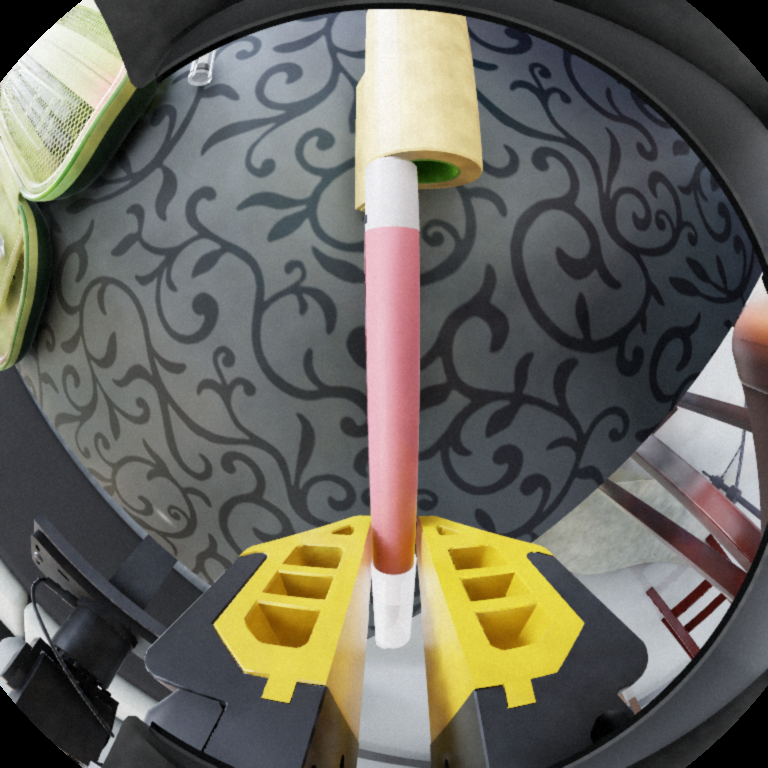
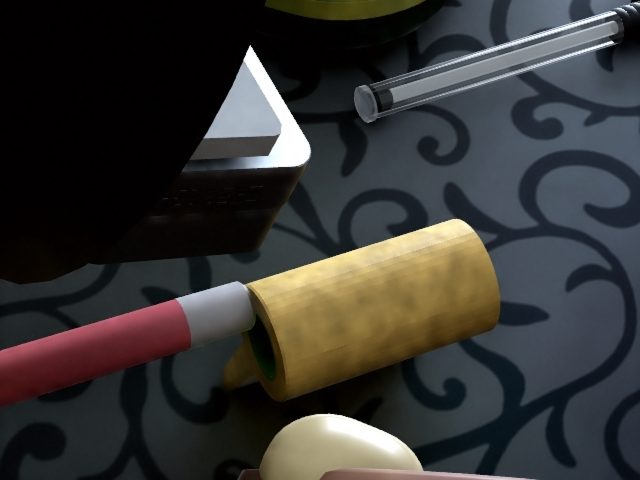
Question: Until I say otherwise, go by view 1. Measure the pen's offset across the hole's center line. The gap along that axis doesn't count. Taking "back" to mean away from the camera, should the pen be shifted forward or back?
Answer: back

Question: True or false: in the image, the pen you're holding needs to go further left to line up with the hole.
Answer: False

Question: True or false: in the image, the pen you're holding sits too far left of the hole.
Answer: True

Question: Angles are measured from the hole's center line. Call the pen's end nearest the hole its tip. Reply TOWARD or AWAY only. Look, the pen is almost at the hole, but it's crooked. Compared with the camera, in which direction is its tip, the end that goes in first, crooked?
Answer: AWAY

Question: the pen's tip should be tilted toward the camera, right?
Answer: yes

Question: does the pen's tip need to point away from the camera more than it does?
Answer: no
